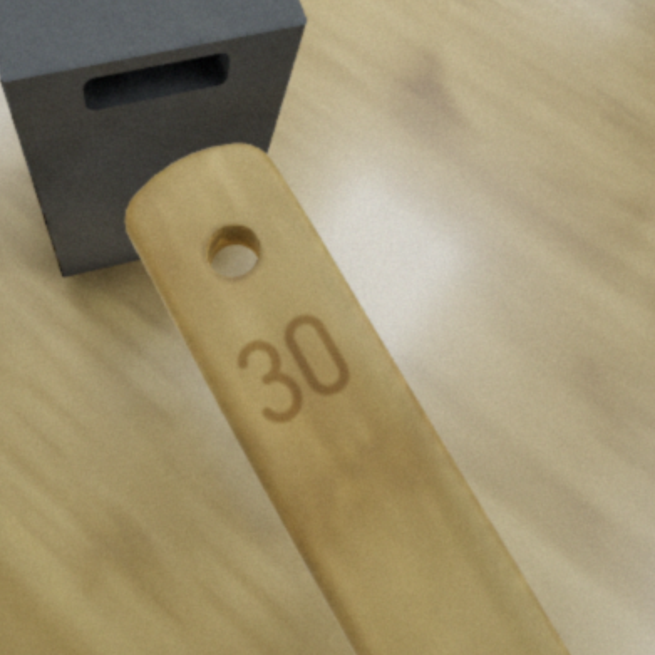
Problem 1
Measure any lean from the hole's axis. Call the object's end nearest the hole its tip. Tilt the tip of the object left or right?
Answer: Right
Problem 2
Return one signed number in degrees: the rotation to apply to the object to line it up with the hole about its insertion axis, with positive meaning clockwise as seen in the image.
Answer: 8
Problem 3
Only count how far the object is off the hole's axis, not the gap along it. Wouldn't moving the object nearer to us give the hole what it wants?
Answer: No
